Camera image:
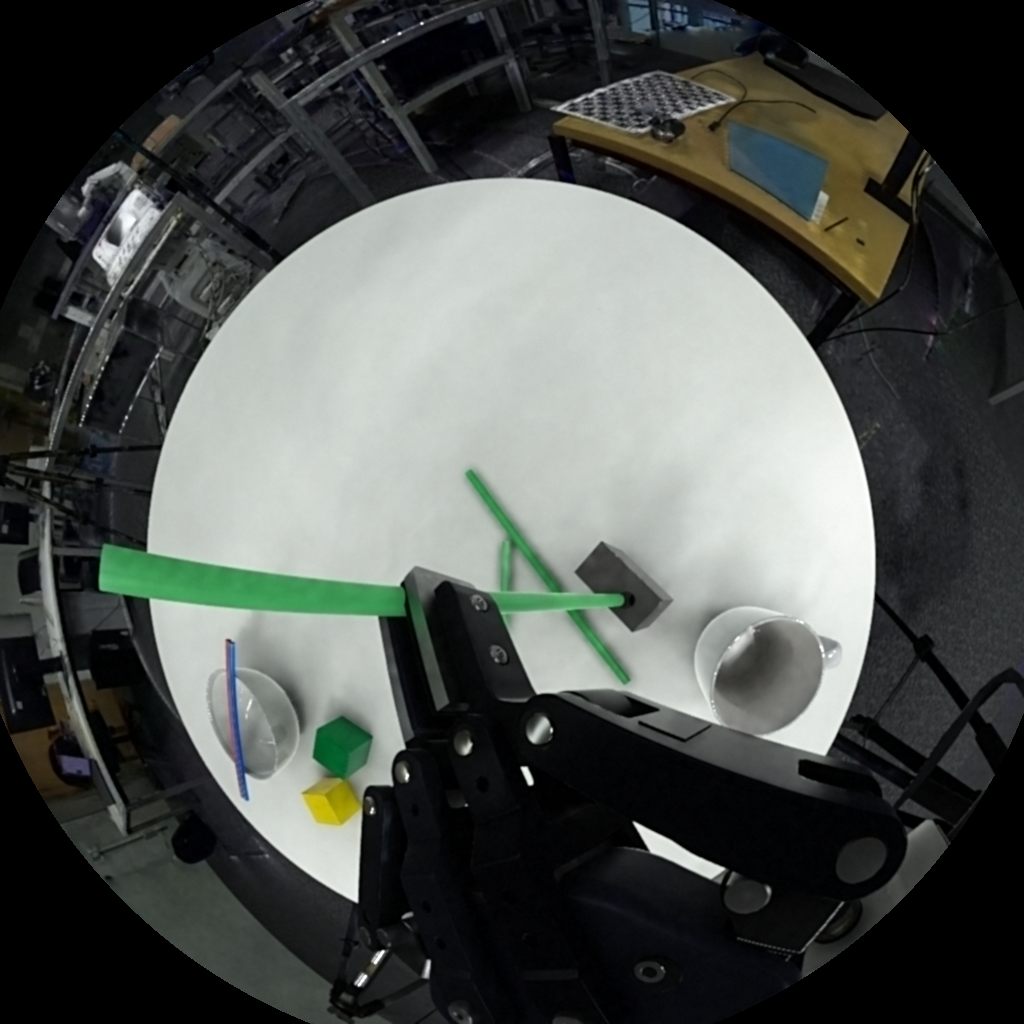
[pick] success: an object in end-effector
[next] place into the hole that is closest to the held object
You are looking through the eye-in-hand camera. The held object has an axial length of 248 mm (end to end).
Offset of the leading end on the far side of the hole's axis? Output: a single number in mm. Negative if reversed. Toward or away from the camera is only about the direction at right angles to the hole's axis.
+4
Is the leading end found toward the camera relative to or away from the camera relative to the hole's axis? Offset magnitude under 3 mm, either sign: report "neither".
away
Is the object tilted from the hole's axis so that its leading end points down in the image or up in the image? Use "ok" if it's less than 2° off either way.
ok
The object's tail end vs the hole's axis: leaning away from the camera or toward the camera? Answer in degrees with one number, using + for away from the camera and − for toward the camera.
+1
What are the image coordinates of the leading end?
[618, 600]
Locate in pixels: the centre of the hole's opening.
[625, 600]
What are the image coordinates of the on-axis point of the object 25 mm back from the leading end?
[605, 600]
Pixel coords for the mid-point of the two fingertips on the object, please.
[425, 598]
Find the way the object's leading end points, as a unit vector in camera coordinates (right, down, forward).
[0.55, 0.20, 0.81]
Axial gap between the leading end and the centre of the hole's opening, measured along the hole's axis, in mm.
Can't tell exactly from this far: about 0 to 25 mm. A closer look would settle it.
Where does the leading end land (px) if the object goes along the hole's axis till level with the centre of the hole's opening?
[620, 600]
